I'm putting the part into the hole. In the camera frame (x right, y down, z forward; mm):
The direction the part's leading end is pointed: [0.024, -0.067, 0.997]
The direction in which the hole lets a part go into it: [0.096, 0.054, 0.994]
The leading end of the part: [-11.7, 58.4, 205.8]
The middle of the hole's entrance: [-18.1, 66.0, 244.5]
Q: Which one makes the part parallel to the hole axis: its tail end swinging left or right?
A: left
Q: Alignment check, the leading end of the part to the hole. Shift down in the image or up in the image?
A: down
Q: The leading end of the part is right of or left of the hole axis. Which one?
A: right
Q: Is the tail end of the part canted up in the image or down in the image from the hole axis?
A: down
